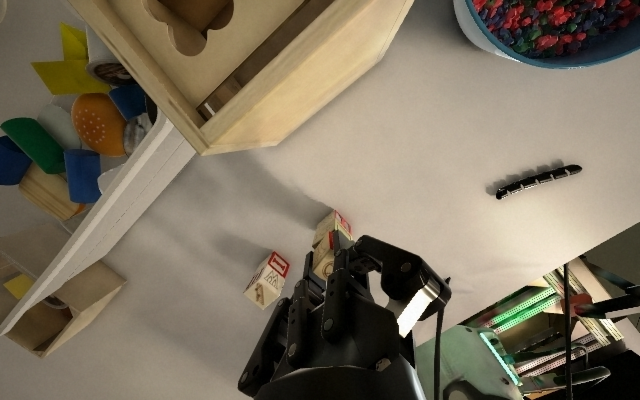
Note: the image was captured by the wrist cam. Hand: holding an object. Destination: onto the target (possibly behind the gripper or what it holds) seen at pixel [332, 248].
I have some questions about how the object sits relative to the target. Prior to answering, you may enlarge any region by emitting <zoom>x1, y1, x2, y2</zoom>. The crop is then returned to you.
<zoom>260, 180, 360, 280</zoom>
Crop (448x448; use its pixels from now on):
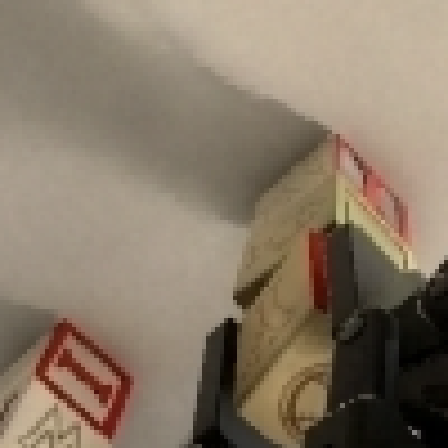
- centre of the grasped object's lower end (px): (326, 309)
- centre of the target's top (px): (325, 305)
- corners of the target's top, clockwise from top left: (229, 298), (334, 217), (422, 313), (316, 388)
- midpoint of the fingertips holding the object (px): (308, 305)
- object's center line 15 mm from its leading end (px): (329, 350)
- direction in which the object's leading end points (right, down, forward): [0.01, -0.34, 0.94]
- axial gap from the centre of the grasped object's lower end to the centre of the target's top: 2 mm
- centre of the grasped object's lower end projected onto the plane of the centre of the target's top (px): (326, 304)
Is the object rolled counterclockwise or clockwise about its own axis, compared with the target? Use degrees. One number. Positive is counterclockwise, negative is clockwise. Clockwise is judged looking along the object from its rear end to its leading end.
15
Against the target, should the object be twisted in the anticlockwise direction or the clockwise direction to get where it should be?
clockwise
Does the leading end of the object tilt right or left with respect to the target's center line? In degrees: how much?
left, 4°
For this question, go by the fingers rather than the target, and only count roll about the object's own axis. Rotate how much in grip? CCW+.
-14°
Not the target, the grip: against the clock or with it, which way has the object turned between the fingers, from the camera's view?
against
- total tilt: 5°
